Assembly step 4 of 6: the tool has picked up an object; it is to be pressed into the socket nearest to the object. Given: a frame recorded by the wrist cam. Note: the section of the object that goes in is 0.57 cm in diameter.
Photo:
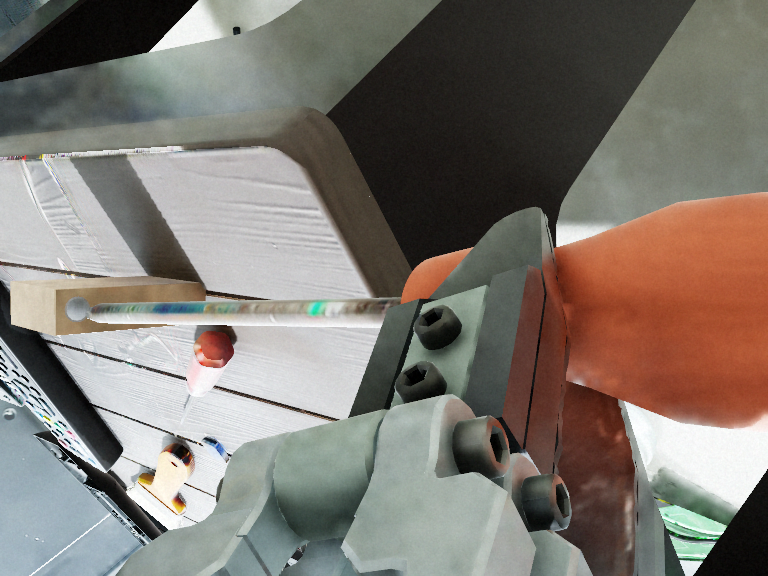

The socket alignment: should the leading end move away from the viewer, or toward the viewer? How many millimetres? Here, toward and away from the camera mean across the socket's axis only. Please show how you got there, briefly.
Leading end at [86, 313], socket at [77, 309]
Gap along the axis ≈ 3.0 mm
Pushed straight in, it lands at [81, 312]
Its miss has a component of 4.8 px away from the viewer
Scale that way ≈ 3.16 px/mm
Offset = 4.8 / 3.16 = 1.5 mm
Answer: Toward, 1.5 mm

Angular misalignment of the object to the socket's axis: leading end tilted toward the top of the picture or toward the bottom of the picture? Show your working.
Leading end at [86, 313]
50 mm back along its center line: [171, 313]
If it were straight, that would be at [175, 332]
The difference has a component of 18.1 px toward the top of the picture
At about 3.91 px/mm, that's 18.1 / 3.91 = 4.6 mm
Its tail end leans asin(4.6 / 50) = 5° that way, so its leading end points toward the bottom of the picture
Answer: Down

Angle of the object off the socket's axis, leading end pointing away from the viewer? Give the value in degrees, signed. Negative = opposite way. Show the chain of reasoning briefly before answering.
If it were straight, the object would be seen about 27° from end-on
It's seen about 24° from end-on
Its tail end leans 27 - 24 = 3° toward the viewer, so its leading end points away from the viewer
Answer: 3

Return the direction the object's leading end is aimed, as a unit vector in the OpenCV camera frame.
[-0.69, 0.02, 0.73]
